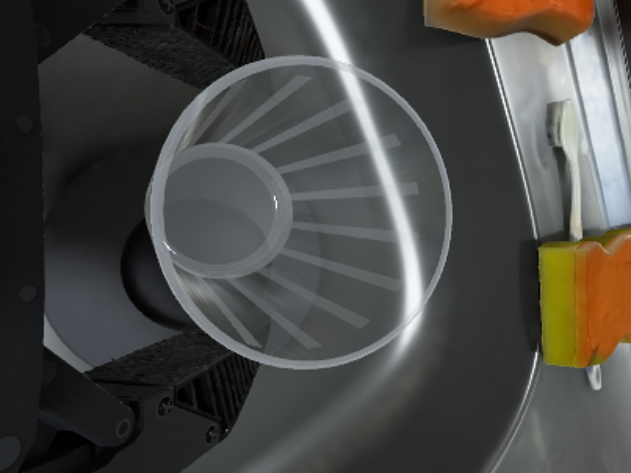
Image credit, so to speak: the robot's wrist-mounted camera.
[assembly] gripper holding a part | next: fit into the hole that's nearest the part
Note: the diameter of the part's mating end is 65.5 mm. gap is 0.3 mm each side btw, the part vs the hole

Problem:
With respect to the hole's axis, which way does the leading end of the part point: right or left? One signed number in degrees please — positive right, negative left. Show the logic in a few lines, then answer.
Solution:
Leading end at (219, 211)
50 mm back along its center line: (250, 213)
If it were straight, that would be at (249, 211)
The difference has a component of 0.8 px right
At about 2.52 px/mm, that's 0.8 / 2.52 = 0.3 mm
Its rear end leans asin(0.3 / 50) = 0° that way
So: 0
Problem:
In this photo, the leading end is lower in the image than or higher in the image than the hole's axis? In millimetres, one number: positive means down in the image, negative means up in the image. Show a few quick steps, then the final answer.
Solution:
Leading end at (219, 211), hole at (202, 265)
Gap along the axis ≈ 0.7 mm
Pushed straight in, it lands at (219, 211)
Its miss has a component of 53.5 px up in the image
Scale that way ≈ 2.01 px/mm
Offset = 53.5 / 2.01 = 26.6 mm
So: -26.6
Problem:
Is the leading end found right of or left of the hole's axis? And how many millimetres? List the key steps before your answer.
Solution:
Leading end at (219, 211), hole at (202, 265)
Gap along the axis ≈ 0.7 mm
Pushed straight in, it lands at (219, 211)
Its miss has a component of 18.7 px right
Scale that way ≈ 2.23 px/mm
Offset = 18.7 / 2.23 = 8.4 mm
So: 8.4 mm right
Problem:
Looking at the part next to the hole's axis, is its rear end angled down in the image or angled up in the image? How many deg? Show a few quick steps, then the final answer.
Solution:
Leading end at (219, 211)
50 mm back along its center line: (250, 213)
If it were straight, that would be at (249, 211)
The difference has a component of 2.0 px down in the image
At about 2.4 px/mm, that's 2.0 / 2.4 = 0.8 mm
Its rear end leans asin(0.8 / 50) = 1° that way, so its leading end points up in the image
So: 1° down
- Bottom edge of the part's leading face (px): (221, 271)
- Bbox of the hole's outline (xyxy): [120, 198, 271, 331]
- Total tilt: 1°
